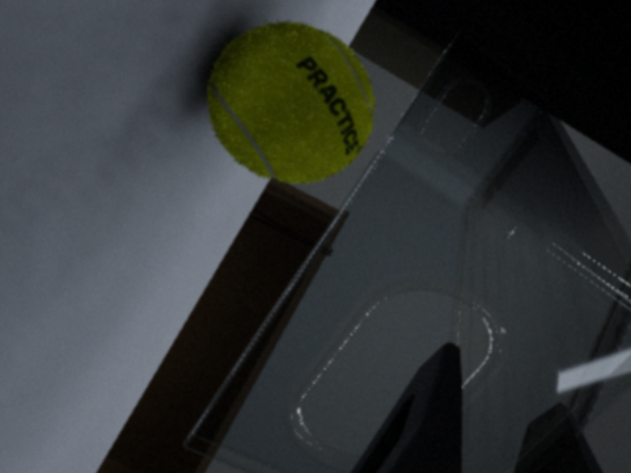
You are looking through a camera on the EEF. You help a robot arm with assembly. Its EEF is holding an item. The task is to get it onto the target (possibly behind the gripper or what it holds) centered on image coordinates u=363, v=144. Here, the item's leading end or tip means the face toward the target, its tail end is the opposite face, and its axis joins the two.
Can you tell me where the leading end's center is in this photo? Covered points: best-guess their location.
(382, 145)
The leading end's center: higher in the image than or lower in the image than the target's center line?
higher
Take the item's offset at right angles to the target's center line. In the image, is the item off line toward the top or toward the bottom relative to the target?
Toward the top
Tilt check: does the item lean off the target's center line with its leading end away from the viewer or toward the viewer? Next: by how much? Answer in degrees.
1 degree toward
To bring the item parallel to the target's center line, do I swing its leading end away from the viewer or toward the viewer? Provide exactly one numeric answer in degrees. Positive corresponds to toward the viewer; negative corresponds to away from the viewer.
-1
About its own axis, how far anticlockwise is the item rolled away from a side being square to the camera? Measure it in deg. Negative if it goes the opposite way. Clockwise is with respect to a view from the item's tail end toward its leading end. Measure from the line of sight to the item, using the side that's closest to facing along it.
20
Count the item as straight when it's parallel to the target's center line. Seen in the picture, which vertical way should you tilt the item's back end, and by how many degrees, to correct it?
Up, 5°
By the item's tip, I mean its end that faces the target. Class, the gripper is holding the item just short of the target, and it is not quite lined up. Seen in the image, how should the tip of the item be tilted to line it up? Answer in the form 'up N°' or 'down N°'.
down 5°
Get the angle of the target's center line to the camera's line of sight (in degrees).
88
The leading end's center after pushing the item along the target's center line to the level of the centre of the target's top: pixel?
(367, 136)
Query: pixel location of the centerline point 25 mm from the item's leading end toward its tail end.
(429, 177)
